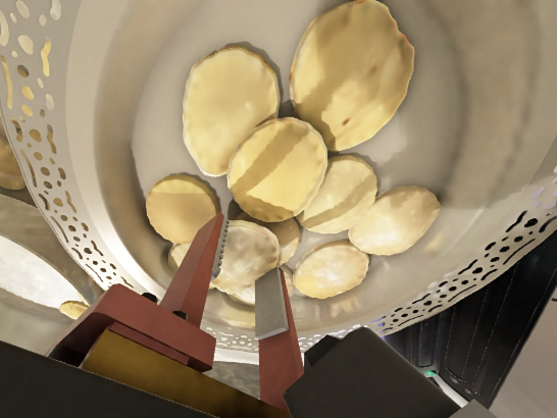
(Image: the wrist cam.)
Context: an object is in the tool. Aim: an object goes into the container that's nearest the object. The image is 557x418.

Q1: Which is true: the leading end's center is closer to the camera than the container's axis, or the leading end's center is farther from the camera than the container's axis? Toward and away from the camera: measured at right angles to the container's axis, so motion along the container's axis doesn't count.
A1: Farther
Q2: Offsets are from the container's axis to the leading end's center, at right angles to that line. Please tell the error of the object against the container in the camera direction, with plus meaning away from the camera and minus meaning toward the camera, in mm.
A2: +26.6 mm
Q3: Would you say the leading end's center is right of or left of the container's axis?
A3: Left
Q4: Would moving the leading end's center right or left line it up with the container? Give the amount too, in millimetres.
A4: 34.4 mm right
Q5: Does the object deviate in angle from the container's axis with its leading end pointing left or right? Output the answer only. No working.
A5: Left
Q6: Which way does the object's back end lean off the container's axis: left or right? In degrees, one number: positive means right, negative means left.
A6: 5
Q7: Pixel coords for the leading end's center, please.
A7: [236, 259]
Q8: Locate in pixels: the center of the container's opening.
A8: [286, 208]
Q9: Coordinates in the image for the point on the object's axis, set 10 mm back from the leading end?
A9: [237, 269]
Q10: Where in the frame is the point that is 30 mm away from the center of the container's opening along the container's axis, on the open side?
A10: [299, 235]
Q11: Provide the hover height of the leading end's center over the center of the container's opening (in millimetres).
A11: 6.5
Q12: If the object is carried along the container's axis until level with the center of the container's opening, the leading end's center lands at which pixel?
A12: [236, 253]
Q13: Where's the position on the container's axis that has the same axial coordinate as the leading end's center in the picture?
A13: [288, 213]
